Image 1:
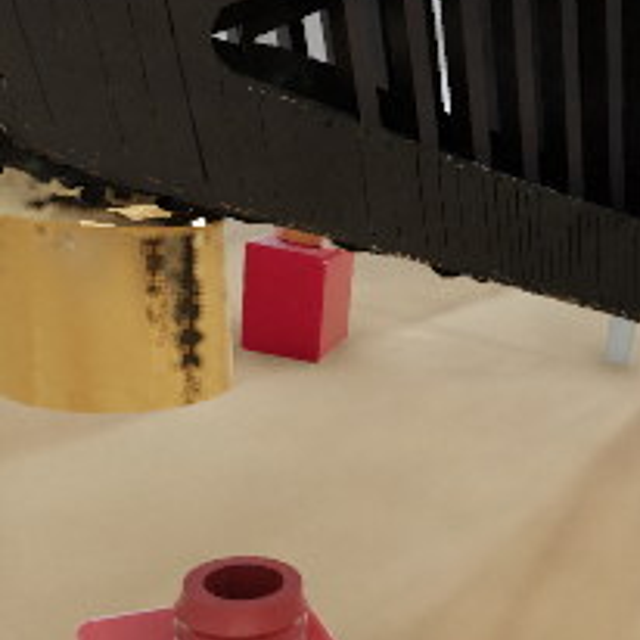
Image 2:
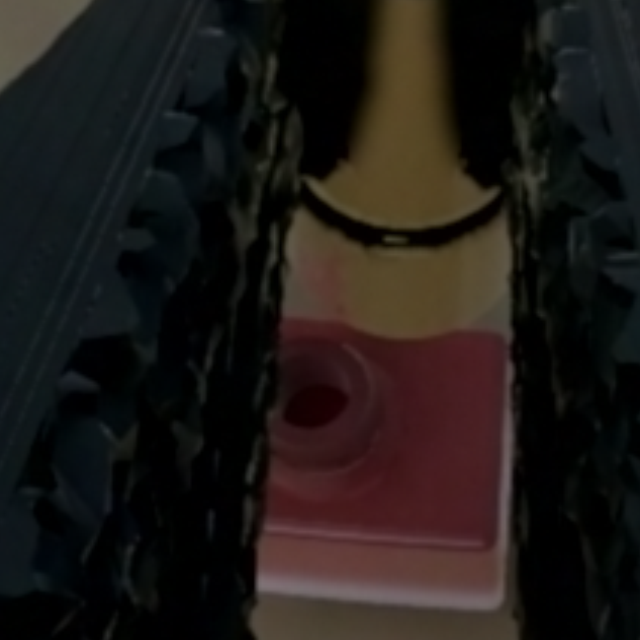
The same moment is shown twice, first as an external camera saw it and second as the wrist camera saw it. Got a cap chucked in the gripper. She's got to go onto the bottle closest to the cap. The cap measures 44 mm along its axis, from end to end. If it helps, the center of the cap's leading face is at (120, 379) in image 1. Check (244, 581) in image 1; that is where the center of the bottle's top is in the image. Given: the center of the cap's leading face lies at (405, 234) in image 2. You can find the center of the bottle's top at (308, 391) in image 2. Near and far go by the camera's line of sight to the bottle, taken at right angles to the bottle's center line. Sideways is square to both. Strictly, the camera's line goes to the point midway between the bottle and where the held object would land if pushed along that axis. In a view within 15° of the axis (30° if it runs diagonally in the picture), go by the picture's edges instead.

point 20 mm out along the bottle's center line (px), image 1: (253, 388)
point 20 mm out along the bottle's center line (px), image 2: (276, 314)
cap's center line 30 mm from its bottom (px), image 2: (406, 15)
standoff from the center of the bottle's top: 17.8 mm
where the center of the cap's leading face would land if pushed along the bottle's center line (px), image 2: (418, 311)
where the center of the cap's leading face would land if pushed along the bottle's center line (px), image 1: (121, 554)
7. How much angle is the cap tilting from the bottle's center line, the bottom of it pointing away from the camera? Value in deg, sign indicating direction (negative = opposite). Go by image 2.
-3
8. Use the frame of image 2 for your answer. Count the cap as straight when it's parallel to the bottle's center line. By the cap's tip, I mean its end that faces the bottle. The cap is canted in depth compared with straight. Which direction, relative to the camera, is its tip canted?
Toward the camera
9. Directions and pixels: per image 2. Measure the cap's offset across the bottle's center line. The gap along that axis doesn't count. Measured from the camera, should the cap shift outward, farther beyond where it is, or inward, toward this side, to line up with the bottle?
Inward
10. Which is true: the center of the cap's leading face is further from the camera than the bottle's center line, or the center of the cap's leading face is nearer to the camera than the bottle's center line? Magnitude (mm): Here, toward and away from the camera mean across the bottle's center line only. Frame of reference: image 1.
further, 6.0 mm
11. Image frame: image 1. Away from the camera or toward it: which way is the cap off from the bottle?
away
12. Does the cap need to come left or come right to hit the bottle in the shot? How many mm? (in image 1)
Right, 9.9 mm
